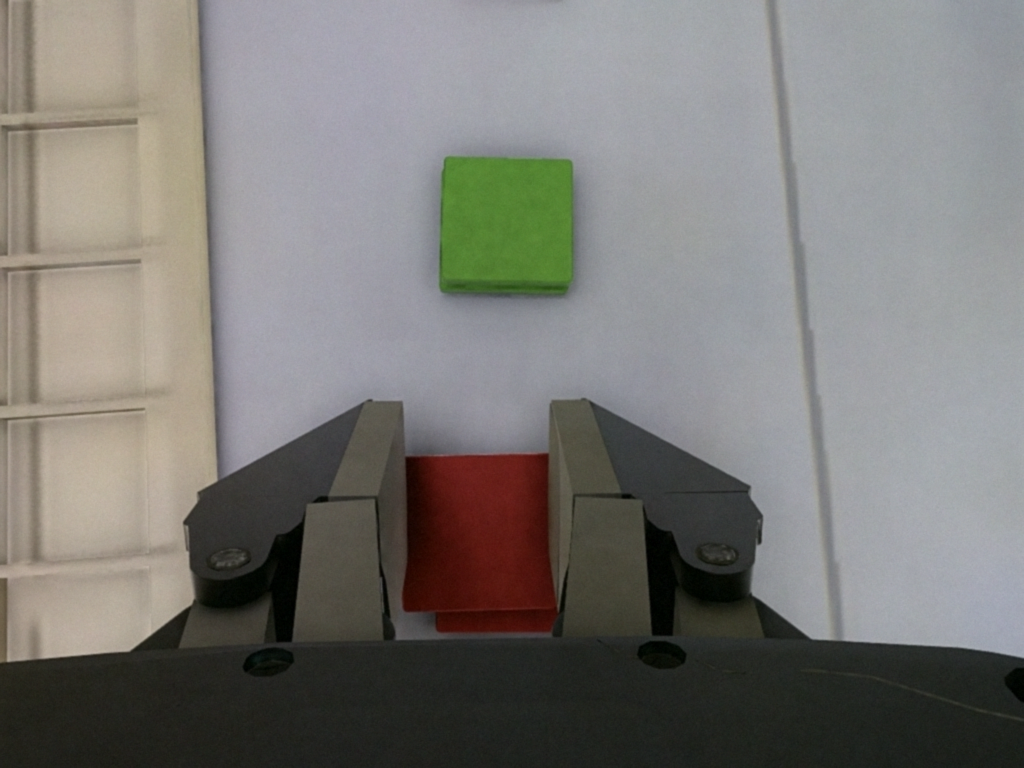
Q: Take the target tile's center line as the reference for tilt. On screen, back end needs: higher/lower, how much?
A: Higher, 7°

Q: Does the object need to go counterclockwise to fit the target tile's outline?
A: No

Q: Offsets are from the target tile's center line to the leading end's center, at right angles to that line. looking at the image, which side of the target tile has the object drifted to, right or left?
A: left

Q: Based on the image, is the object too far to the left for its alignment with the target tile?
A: Yes

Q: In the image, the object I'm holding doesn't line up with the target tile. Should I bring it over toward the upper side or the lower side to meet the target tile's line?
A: lower
